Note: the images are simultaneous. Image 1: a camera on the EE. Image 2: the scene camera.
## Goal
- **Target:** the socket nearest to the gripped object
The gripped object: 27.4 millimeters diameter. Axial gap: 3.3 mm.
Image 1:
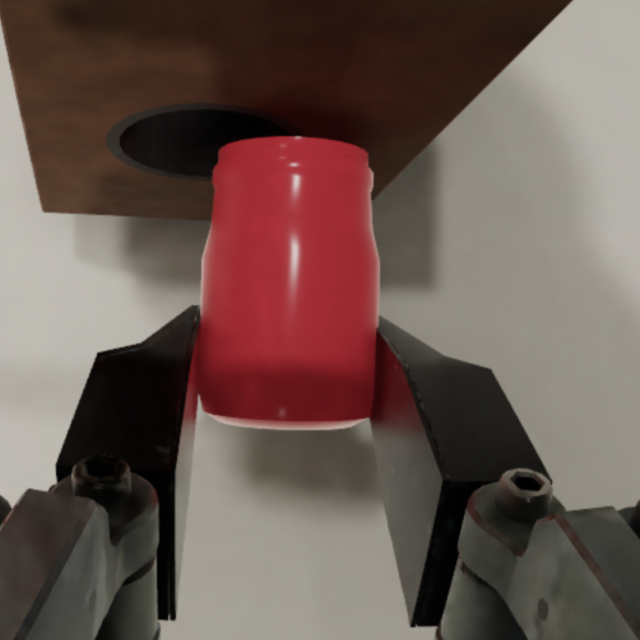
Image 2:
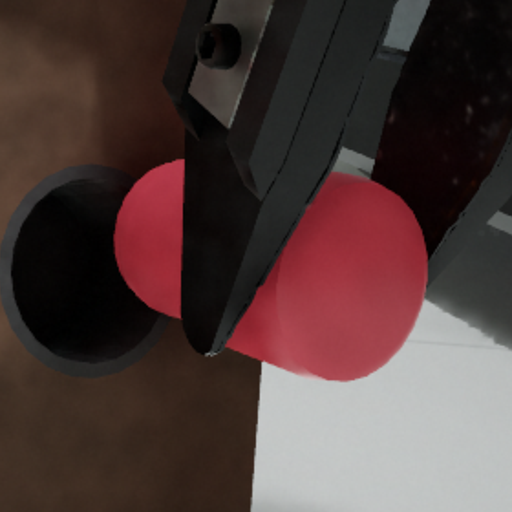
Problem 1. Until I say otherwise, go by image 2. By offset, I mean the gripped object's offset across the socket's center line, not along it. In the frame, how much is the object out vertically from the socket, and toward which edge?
6 mm, toward the top edge

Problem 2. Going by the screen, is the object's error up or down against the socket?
The error is up on the screen.

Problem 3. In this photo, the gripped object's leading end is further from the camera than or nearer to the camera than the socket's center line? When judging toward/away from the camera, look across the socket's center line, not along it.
Further

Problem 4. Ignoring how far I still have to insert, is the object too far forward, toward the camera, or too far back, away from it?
It's too far back.

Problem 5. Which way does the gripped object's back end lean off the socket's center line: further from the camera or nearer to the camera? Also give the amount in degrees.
0 degrees

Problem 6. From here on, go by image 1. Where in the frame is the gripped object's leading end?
(293, 154)

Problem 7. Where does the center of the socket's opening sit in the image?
(207, 146)

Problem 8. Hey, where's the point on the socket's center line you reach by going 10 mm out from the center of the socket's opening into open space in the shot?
(205, 203)

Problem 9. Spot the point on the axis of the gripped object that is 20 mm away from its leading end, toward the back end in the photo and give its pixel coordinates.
(290, 280)

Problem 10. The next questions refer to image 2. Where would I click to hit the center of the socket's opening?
(93, 270)

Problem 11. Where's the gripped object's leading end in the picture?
(176, 234)

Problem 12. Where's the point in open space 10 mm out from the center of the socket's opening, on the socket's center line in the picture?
(128, 271)

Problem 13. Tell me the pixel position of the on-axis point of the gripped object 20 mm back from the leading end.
(255, 255)

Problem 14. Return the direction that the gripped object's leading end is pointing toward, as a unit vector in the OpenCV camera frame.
[-0.49, -0.08, 0.87]

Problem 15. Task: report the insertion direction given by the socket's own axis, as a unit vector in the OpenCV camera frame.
[-0.50, 0.08, 0.86]

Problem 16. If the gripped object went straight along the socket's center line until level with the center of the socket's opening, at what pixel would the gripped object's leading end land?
(165, 234)

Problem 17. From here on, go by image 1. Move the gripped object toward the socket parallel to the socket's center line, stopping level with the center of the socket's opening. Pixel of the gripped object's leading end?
(293, 135)
